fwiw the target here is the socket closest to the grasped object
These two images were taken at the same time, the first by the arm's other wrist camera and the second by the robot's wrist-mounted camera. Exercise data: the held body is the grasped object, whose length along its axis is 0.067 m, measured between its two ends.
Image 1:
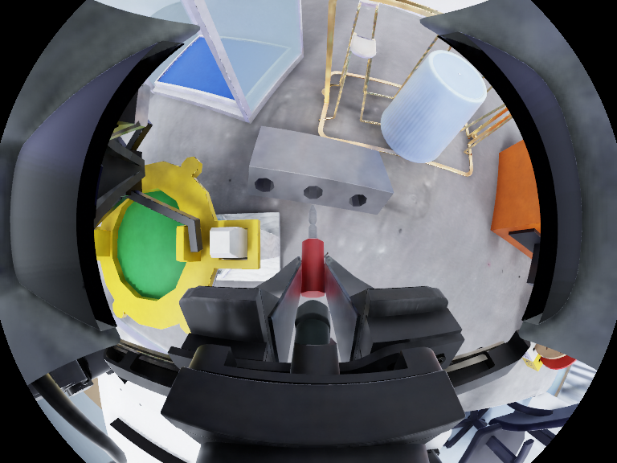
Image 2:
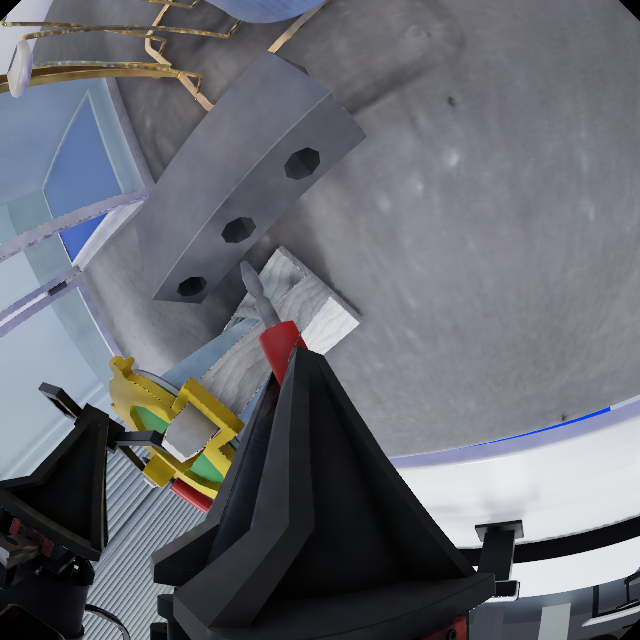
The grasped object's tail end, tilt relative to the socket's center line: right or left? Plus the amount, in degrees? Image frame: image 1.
left, 0.9°
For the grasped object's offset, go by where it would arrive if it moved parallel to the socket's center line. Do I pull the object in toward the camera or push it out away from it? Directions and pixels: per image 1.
Push it out away from the camera, 5.0 mm.
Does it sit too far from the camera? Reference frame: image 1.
No.
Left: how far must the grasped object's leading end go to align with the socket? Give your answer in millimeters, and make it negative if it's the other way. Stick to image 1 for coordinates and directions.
-0.7
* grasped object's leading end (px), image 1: [312, 205]
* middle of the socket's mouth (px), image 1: [313, 192]
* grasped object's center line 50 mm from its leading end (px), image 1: [312, 268]
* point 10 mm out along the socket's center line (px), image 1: [313, 201]
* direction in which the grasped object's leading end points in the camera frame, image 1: [0.01, -0.84, 0.55]
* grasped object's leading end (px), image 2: [243, 262]
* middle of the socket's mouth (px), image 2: [238, 230]
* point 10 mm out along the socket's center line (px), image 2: [246, 246]
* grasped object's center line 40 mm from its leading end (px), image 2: [286, 350]
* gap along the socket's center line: 18.4 mm
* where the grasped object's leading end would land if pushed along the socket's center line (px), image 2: [228, 231]
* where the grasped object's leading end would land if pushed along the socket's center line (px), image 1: [312, 188]
